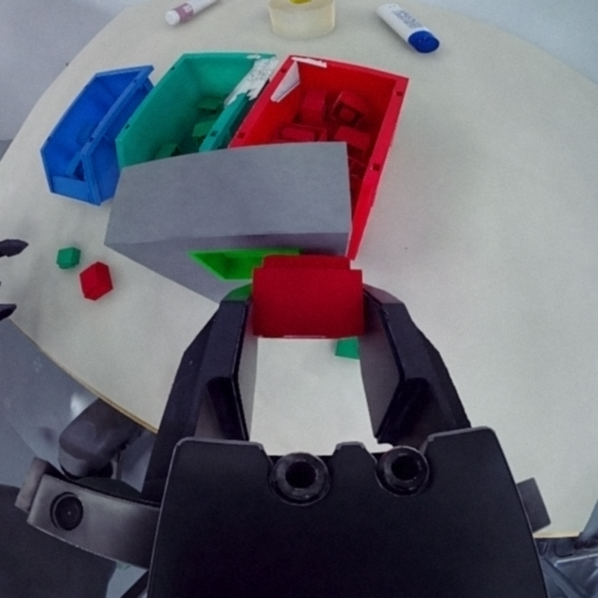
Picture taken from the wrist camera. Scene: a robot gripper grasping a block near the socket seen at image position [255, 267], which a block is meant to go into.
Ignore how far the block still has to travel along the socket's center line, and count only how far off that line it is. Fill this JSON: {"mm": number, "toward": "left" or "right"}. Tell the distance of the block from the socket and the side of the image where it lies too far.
{"mm": 17.5, "toward": "right"}
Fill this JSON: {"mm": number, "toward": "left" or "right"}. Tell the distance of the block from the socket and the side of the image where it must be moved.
{"mm": 17.5, "toward": "left"}
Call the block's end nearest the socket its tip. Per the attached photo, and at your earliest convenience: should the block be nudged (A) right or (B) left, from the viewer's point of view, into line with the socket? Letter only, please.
B
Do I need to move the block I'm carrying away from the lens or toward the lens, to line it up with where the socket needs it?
I need to move it away from the lens.
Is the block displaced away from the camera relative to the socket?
No
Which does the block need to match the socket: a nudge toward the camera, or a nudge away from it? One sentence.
It needs a nudge away from the camera.
